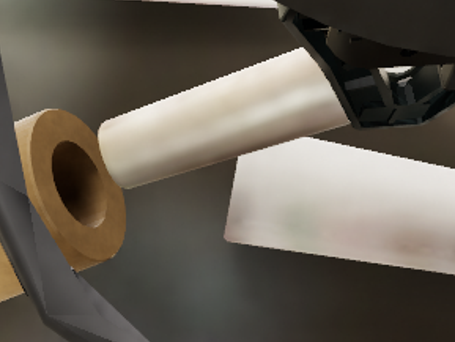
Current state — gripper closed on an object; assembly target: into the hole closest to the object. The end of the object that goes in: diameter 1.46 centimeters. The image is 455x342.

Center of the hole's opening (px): (79, 183)
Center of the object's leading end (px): (112, 156)
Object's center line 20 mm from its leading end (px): (211, 123)
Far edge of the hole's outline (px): (100, 175)
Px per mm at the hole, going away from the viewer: 2.7
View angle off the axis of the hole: 60°
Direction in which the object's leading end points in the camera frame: [-0.94, 0.31, 0.17]
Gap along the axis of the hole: 6.6 mm
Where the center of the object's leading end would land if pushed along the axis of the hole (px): (83, 168)
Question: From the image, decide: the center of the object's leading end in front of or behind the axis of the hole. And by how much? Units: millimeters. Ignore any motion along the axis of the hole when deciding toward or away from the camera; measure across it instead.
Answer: Behind, 3.5 mm
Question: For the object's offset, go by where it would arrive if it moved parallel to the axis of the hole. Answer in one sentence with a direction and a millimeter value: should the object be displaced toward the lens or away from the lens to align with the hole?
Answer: It should be displaced 3.5 mm toward the lens.
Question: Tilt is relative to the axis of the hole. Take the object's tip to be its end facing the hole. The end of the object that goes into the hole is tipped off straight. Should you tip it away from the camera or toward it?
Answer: away
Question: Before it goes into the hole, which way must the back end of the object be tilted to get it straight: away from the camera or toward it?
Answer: The back end must be tilted 12° toward the camera.
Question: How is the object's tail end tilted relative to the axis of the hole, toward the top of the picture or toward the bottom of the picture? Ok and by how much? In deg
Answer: Down, 4°
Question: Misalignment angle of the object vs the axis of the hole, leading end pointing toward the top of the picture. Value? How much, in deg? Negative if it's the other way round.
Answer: +4
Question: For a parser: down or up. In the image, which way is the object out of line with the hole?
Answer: up
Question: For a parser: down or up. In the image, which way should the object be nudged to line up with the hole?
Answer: down
